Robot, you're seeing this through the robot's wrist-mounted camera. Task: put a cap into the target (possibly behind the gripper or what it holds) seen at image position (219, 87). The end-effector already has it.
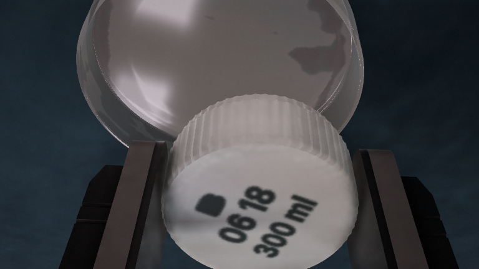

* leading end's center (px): (258, 163)
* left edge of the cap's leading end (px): (173, 159)
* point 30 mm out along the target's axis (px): (208, 200)
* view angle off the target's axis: 40.1 deg
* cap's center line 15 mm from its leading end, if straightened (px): (258, 217)
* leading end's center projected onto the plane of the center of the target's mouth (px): (259, 147)

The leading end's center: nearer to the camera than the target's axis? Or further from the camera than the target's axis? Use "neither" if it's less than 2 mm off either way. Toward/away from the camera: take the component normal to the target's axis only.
further

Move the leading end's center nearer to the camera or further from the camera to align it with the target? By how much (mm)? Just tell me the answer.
nearer, 18.0 mm

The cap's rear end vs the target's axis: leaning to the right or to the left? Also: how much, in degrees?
right, 0.1 deg

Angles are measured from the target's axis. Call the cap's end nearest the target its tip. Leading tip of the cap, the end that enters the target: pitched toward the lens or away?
Away

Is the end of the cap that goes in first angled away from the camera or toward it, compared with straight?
away
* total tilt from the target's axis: 7.4 deg
